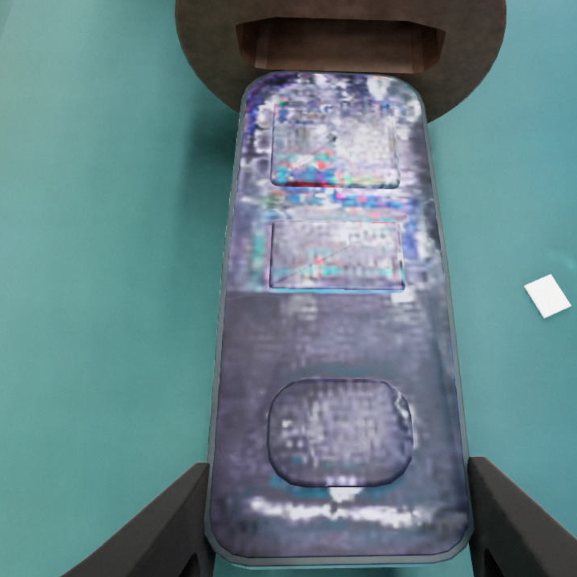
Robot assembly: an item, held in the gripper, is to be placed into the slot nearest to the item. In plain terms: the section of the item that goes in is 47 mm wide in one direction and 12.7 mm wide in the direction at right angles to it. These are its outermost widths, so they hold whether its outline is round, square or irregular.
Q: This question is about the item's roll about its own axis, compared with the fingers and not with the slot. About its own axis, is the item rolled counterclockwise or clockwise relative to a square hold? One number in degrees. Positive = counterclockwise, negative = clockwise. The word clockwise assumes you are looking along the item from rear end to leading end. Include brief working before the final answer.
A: Across its leading end, its midline runs from (268, 81) to (396, 86)
Square in the fingers, that would run from (268, 85) to (397, 81)
So it's rolled about 5° clockwise
Answer: -5

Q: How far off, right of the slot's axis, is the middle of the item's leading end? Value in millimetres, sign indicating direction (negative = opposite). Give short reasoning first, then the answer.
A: Leading end at (332, 83), slot at (340, 46)
Gap along the axis ≈ 2.7 mm
Pushed straight in, it lands at (332, 76)
Its miss has a component of 7.1 px left
Scale that way ≈ 3.8 px/mm
Offset = 7.1 / 3.8 = 1.9 mm
Answer: -1.9

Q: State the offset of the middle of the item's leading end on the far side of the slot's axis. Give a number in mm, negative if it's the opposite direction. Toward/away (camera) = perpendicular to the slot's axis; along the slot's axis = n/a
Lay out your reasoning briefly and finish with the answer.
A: Leading end at (332, 83), slot at (340, 46)
Gap along the axis ≈ 2.7 mm
Pushed straight in, it lands at (332, 76)
Its miss has a component of 29.6 px farther from the camera
Scale that way ≈ 2.78 px/mm
Offset = 29.6 / 2.78 = 10.6 mm
Answer: 10.6

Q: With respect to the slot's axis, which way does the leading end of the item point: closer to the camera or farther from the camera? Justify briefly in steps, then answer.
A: Leading end at (332, 83)
50 mm back along its center line: (335, 239)
If it were straight, that would be at (329, 250)
The difference has a component of 10.1 px closer to the camera
At about 1.95 px/mm, that's 10.1 / 1.95 = 5.2 mm
Its rear end leans asin(5.2 / 50) = 6° that way, so its leading end points farther from the camera
Answer: Farther

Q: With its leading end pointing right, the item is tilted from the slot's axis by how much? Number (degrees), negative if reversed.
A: -1

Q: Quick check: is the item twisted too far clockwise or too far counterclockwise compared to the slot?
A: clockwise

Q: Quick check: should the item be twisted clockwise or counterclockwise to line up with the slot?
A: counterclockwise
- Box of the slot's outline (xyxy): [237, 17, 444, 73]
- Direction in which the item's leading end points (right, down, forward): [-0.02, -0.86, 0.51]
